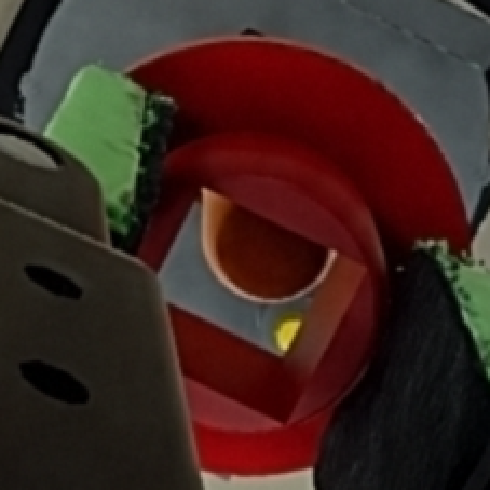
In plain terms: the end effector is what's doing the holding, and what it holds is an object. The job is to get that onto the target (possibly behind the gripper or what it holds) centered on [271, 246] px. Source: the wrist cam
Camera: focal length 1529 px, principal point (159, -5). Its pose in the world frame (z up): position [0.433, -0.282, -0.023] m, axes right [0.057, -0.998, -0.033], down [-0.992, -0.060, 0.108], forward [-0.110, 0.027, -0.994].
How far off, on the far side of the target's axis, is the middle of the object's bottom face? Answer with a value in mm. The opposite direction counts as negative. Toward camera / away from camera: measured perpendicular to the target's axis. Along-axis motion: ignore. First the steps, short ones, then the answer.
Leading end at (245, 250), target at (271, 246)
Gap along the axis ≈ 11.5 mm
Pushed straight on, it lands at (242, 218)
Its miss has a component of 30.8 px nearer to the camera
Scale that way ≈ 9.87 px/mm
Offset = 30.8 / 9.87 = 3.1 mm
Answer: -3.1
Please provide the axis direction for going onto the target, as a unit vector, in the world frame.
[0.00, 0.00, -1.00]
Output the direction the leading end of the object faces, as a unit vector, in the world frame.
[0.02, -0.03, -1.00]
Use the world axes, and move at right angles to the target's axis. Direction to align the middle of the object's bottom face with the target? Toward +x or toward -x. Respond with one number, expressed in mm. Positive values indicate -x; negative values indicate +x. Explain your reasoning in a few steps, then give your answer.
Move to the right ≈ 2.5 mm, along [0.17, -0.98, 0.00]
Move further from the camera ≈ 3.1 mm, along [-0.98, -0.17, 0.00]
x: 2.5 × 0.17 + 3.1 × -0.98 = -2.6 mm
Answer: 2.6
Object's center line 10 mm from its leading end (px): (244, 284)
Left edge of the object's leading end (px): (30, 271)
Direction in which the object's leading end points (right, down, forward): [0.06, -0.12, 0.99]
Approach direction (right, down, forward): [0.03, -0.11, 0.99]
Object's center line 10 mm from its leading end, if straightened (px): (248, 282)
